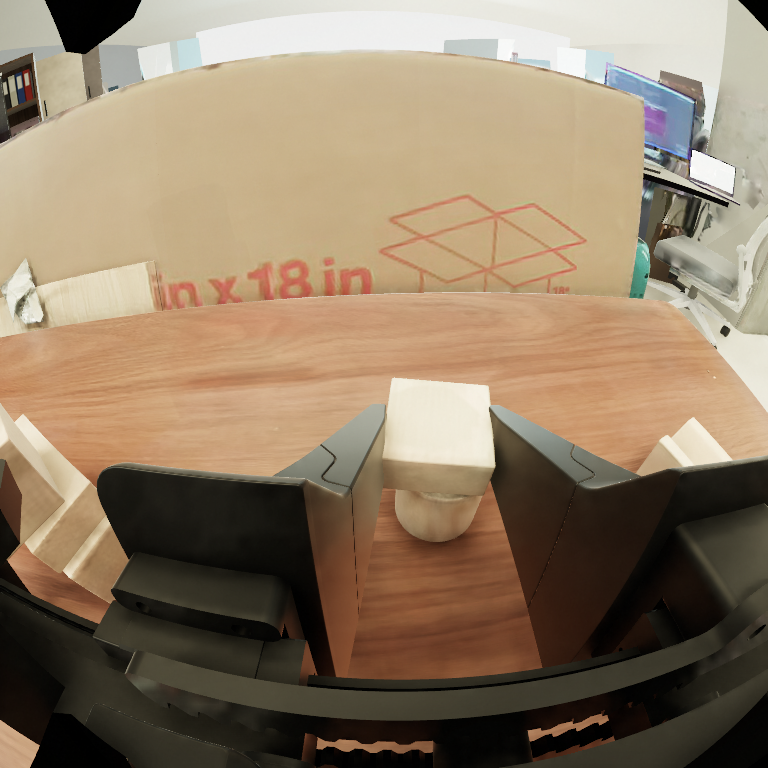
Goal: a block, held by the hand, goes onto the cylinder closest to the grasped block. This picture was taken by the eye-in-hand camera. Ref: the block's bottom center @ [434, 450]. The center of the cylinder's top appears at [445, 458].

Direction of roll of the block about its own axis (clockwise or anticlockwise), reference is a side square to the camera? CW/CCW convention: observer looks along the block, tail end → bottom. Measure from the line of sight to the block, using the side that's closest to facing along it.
anticlockwise
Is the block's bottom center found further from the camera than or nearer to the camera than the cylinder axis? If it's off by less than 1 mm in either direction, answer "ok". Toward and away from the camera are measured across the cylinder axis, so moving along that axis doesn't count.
ok
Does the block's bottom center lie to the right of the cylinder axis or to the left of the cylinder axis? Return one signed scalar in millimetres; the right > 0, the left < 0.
-3.7
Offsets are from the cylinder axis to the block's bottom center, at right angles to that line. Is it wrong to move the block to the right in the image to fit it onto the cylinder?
No
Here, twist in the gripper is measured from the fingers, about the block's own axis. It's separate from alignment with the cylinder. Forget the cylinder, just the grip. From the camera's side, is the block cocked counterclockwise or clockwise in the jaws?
clockwise
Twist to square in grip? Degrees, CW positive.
-6°
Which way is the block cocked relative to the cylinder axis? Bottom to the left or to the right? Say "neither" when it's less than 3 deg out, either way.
neither
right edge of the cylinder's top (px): [493, 466]
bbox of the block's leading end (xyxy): [380, 410, 484, 497]
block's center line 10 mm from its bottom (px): [438, 429]
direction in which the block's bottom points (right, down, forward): [0.00, 0.72, 0.70]
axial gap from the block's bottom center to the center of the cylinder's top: 2.1 mm
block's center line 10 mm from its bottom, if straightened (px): [438, 429]
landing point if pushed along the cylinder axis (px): [433, 455]
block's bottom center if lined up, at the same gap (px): [446, 453]
